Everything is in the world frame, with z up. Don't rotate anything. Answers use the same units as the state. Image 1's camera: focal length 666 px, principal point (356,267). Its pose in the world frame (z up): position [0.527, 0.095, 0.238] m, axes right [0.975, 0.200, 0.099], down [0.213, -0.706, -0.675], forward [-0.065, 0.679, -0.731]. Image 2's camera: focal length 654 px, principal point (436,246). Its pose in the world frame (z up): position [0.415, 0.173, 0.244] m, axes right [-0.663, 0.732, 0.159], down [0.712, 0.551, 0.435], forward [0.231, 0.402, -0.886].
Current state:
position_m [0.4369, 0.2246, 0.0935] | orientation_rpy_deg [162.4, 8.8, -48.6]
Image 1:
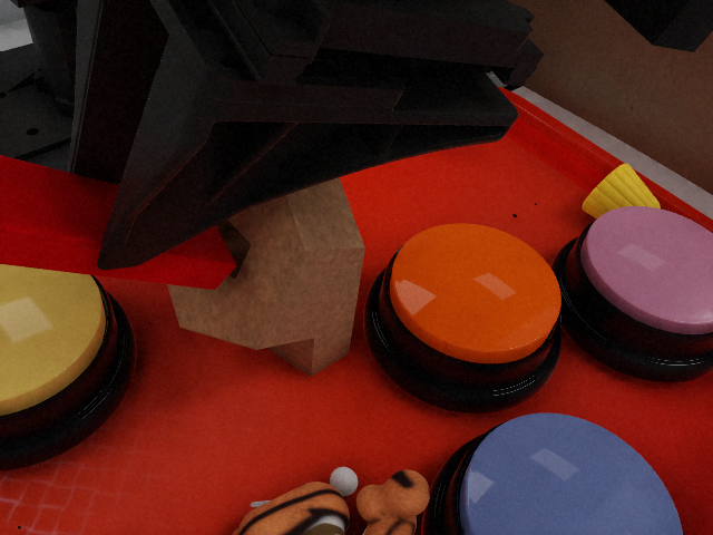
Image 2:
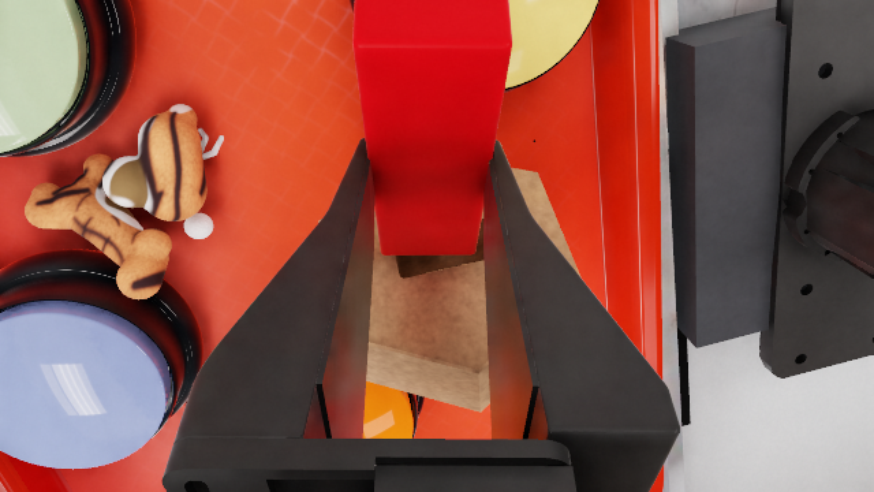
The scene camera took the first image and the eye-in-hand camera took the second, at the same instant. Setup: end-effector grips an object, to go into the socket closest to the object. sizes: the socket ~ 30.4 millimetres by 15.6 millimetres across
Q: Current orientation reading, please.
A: [162.4, 8.8, -48.6]
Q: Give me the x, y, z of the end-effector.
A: [0.4369, 0.2246, 0.0935]
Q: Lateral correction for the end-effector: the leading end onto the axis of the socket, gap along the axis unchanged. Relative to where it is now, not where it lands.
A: [-0.0027, 0.0031, 0.0014]
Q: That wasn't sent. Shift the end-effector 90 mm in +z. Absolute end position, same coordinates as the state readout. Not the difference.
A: [0.4369, 0.2246, 0.1835]
